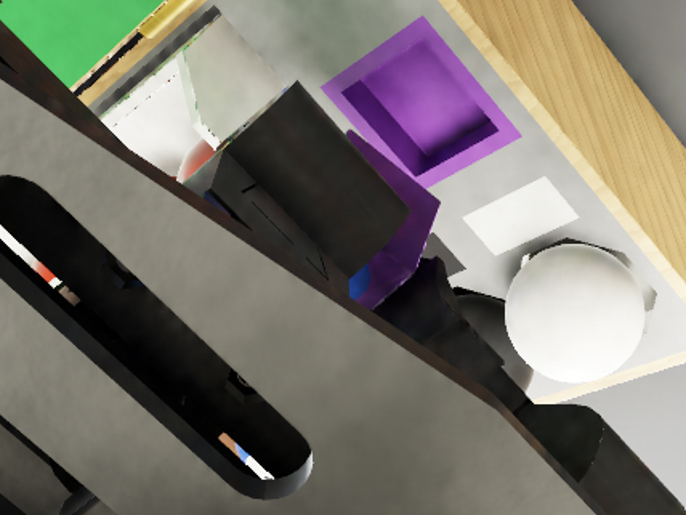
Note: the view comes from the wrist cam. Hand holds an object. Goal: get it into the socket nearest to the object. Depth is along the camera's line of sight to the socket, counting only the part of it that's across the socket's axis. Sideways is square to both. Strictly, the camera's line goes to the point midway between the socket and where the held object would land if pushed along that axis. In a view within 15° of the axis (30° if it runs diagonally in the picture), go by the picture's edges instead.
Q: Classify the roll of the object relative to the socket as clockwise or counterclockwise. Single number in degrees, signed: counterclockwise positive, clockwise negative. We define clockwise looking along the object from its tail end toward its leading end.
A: +11.4
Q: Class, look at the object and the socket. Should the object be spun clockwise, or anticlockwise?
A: clockwise
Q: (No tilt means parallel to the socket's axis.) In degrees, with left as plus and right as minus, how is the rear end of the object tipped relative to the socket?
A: -4.1°
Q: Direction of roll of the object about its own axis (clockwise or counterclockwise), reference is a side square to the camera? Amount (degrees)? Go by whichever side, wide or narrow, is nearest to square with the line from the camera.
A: clockwise, 14.8°
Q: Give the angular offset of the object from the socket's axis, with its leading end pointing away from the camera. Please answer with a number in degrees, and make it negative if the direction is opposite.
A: +7.2
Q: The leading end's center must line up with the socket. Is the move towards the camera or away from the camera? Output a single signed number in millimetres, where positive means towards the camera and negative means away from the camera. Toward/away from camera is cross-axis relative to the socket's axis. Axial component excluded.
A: -0.2
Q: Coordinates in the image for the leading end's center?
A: [362, 198]
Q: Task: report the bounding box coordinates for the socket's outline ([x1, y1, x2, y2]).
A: [340, 37, 500, 178]
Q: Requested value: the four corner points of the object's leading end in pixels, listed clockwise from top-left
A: [350, 126], [443, 201], [374, 265], [285, 196]
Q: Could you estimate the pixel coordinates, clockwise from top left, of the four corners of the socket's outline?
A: [340, 90], [423, 37], [500, 132], [415, 178]
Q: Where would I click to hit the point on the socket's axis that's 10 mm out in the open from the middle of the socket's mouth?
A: [401, 137]
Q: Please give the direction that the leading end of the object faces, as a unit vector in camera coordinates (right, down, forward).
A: [0.25, -0.57, 0.79]
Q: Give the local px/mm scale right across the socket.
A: 4.8
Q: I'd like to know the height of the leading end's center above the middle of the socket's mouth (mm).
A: 30.9 mm
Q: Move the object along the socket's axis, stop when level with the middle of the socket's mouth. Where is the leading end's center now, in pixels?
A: [420, 111]
